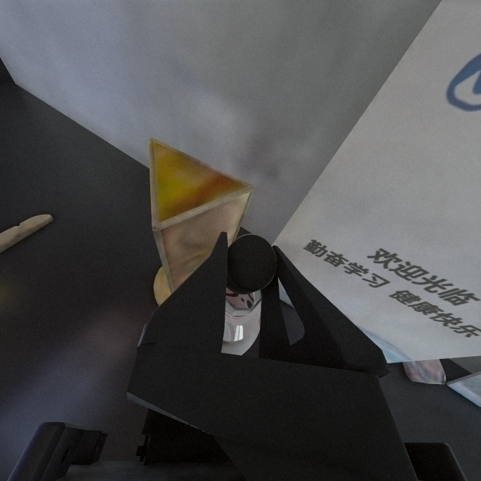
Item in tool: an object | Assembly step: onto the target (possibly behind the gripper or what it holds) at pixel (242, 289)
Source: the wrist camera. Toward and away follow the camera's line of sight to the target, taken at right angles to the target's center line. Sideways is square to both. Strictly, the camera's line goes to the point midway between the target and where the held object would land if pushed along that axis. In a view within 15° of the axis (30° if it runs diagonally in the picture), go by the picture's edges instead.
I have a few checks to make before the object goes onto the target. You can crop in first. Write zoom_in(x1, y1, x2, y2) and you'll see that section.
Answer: zoom_in(160, 220, 280, 340)
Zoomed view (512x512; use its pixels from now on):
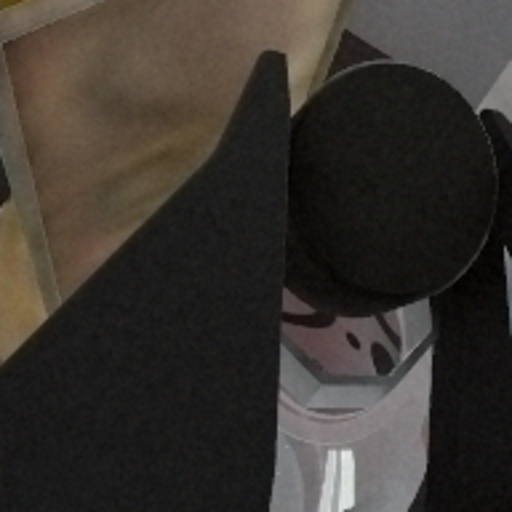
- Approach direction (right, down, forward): [-0.23, 0.54, 0.81]
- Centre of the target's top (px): [354, 295]
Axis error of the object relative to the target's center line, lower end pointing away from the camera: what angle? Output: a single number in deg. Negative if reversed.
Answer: 10
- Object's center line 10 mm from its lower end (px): [380, 186]
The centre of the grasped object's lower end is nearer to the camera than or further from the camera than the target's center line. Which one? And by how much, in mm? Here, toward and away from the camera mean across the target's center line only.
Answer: 9.1 mm further
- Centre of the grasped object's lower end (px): [357, 201]
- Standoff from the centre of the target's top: 7.9 mm
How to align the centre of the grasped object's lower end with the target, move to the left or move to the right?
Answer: Right
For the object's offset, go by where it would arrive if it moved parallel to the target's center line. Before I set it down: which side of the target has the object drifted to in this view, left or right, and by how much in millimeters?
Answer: Left, 6.7 millimeters
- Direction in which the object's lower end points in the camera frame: [-0.30, 0.31, 0.90]
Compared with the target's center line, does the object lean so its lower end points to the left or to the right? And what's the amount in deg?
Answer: 11° left
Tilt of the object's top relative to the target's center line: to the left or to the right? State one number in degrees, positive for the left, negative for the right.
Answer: -11
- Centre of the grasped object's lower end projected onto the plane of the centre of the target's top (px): [344, 223]
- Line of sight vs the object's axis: 22°
